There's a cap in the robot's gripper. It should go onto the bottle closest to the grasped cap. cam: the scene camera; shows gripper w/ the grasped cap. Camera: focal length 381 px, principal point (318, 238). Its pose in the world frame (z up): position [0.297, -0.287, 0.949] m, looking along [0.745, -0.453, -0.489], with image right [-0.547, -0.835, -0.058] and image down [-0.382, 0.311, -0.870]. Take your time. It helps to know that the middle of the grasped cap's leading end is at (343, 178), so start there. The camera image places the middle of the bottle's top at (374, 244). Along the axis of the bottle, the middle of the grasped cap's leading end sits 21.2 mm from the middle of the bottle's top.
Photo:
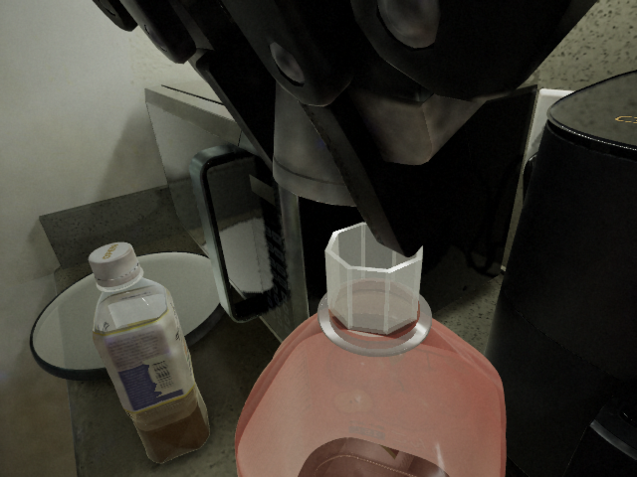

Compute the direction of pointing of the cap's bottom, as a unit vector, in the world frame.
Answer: [0.06, 0.11, -0.99]

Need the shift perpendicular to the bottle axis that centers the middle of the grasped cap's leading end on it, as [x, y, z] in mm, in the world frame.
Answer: [1.2, -10.2, 0.0]

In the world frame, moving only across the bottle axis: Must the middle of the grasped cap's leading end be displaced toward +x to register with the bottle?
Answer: Yes

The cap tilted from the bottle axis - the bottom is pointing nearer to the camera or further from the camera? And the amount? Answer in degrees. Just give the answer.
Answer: Nearer, 1 degree

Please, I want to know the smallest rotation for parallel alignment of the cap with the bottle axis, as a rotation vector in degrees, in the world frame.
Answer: [-6, 4, 0]

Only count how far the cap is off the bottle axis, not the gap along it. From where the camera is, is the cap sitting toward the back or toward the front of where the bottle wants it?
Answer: front

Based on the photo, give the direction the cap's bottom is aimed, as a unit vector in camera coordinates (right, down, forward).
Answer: [-0.07, 0.87, 0.48]

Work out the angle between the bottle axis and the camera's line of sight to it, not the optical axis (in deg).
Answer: 60 degrees

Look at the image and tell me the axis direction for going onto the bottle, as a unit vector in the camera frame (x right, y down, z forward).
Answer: [0.06, 0.87, 0.49]

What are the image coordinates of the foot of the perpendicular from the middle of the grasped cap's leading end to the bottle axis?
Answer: (375, 166)

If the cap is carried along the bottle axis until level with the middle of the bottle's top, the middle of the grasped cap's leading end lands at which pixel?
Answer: (345, 259)

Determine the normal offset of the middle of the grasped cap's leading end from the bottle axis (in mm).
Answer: 10.3 mm
